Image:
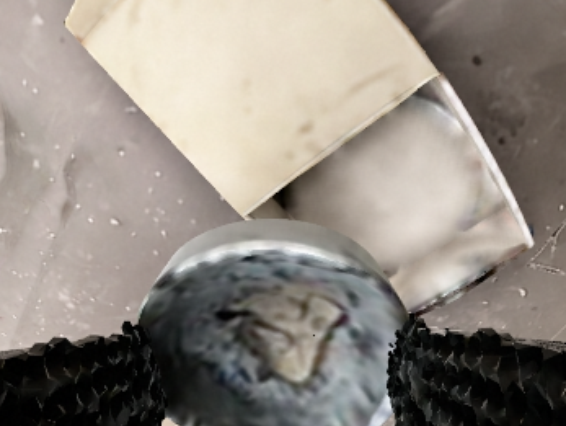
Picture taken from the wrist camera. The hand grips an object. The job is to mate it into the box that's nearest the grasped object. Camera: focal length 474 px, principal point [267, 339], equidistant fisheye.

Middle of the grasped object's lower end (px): [278, 322]
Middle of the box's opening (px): [402, 226]
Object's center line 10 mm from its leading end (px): [278, 357]
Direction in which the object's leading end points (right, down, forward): [0.02, -0.65, 0.76]
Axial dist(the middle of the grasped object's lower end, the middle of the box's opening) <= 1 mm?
No
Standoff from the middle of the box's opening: 24.3 mm
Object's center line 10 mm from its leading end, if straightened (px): [278, 361]
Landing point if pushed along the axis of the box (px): [277, 249]
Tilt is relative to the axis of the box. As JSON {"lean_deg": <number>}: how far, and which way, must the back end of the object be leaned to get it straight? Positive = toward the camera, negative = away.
{"lean_deg": -6}
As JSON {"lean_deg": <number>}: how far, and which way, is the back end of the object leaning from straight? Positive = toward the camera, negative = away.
{"lean_deg": 6}
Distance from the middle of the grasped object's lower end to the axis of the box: 29.6 mm
